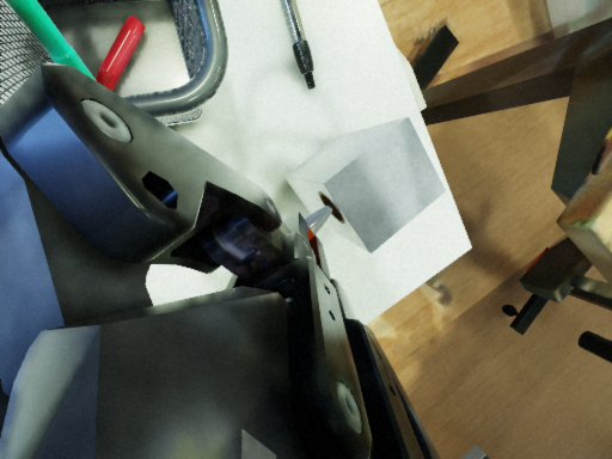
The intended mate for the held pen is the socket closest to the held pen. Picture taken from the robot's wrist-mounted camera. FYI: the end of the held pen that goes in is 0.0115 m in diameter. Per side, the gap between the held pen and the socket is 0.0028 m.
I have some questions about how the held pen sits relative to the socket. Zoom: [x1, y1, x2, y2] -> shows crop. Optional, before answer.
[260, 150, 380, 270]
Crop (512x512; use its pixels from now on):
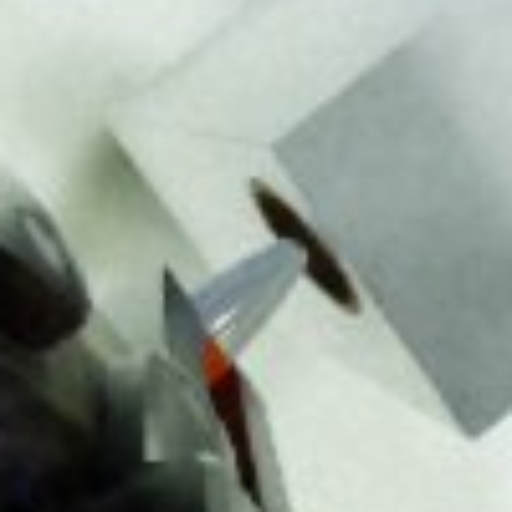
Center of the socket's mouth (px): (303, 247)
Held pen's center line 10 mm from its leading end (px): (235, 305)
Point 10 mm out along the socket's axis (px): (236, 300)
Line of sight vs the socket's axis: 78°

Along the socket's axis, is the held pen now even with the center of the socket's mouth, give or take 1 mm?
Yes
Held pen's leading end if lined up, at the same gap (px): (297, 252)
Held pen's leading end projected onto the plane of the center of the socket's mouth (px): (302, 245)

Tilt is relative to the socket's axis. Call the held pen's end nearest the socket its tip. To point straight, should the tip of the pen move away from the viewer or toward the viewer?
toward

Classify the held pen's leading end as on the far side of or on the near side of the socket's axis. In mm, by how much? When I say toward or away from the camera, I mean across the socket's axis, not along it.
Hard to tell from this view: somewhere between 2.0 mm to the near side and 11.0 mm to the far side. I'd look again from closer, or from another side.

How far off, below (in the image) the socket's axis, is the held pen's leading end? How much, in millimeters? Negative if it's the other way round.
-0.3

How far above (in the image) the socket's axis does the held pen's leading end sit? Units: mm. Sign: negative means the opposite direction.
0.3
